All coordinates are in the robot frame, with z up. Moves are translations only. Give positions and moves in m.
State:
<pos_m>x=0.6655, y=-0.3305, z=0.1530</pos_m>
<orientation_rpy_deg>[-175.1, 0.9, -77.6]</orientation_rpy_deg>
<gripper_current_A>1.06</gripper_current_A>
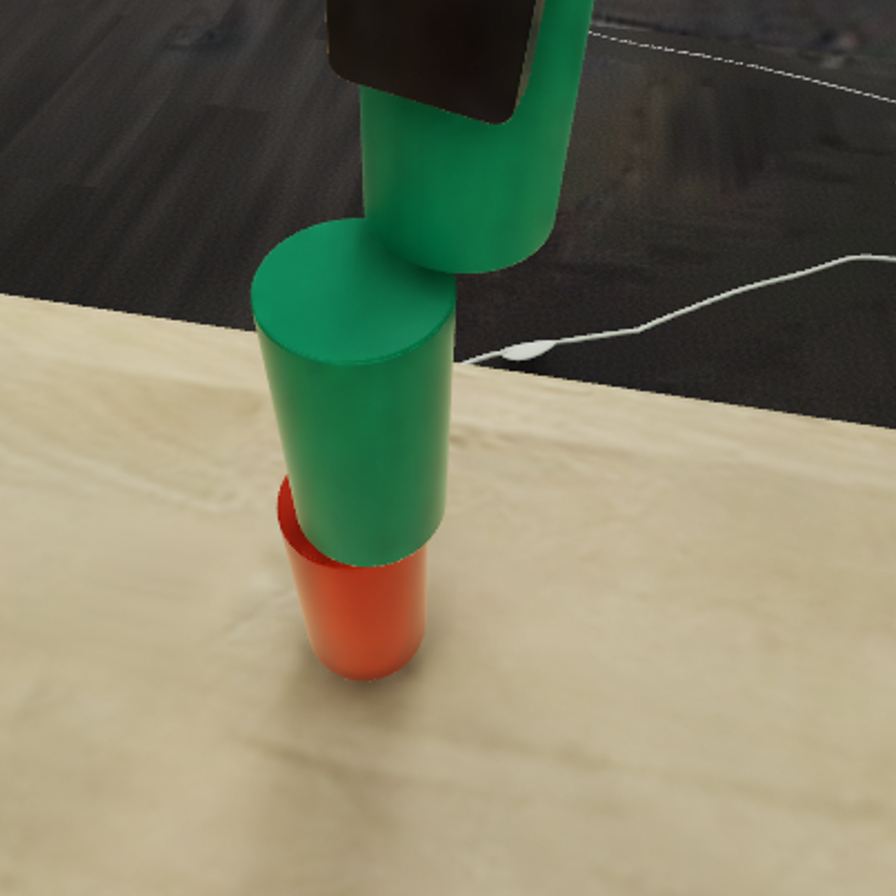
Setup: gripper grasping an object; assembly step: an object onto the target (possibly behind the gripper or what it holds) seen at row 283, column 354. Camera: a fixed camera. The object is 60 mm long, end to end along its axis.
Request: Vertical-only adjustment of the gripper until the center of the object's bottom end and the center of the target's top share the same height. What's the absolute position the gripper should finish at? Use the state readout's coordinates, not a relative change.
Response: x=0.6655, y=-0.3305, z=0.1511
